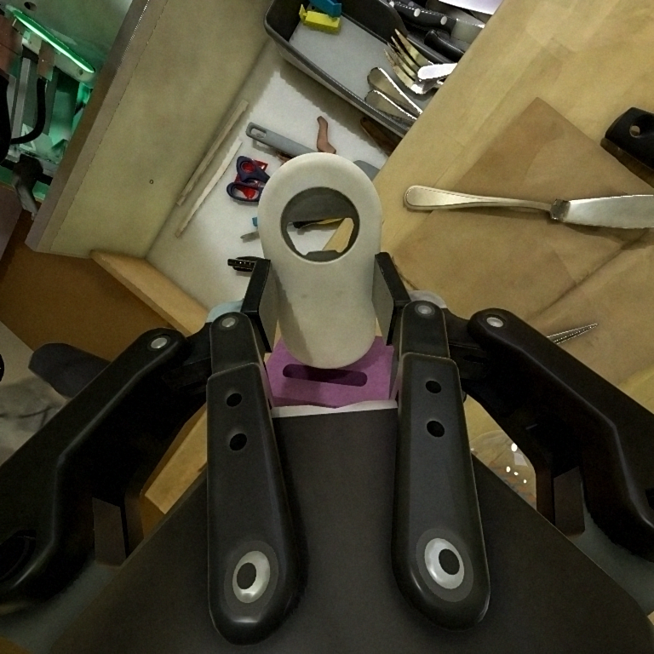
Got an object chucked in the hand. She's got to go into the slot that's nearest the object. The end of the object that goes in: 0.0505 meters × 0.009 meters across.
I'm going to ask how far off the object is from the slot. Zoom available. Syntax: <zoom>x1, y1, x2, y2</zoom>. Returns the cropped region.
<zoom>170, 140, 490, 460</zoom>
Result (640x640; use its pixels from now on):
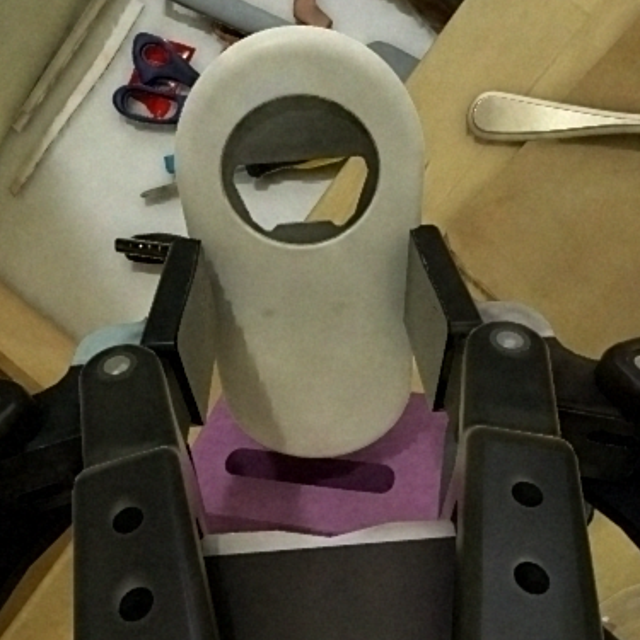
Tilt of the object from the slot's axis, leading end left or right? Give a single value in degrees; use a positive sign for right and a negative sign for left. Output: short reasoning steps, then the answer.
Leading end at (322, 452)
50 mm back along its center line: (310, 303)
If it were straight, that would be at (308, 307)
The difference has a component of 2.7 px right
At about 4.25 px/mm, that's 2.7 / 4.25 = 0.6 mm
Its tail end leans asin(0.6 / 50) = 1° that way, so its leading end points left
Final answer: -1
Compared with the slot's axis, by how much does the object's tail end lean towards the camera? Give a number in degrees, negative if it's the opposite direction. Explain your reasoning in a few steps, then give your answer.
If it were straight, the object would be seen about 43° from end-on
It's seen about 45° from end-on
Its tail end leans 45 - 43 = 2° farther from the camera, so its leading end points closer to the camera
Final answer: -2
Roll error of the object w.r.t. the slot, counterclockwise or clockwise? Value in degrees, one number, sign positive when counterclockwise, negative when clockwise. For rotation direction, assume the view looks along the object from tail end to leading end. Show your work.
Across its leading end, its midline runs from (293, 454) to (350, 451)
Matched to the slot, that would run from (294, 449) to (350, 456)
So it's rolled about 14° counterclockwise
Final answer: 14
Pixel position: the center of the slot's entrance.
(307, 469)
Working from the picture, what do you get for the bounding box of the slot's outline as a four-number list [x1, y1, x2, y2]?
[226, 448, 395, 492]
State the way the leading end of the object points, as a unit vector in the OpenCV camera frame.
[0.07, 0.80, 0.59]
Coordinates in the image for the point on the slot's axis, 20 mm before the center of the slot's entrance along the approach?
(301, 422)
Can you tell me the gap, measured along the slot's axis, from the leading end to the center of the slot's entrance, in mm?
6.7 mm
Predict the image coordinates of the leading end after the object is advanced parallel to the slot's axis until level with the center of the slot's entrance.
(323, 467)
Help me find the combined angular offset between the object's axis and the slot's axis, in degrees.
2°
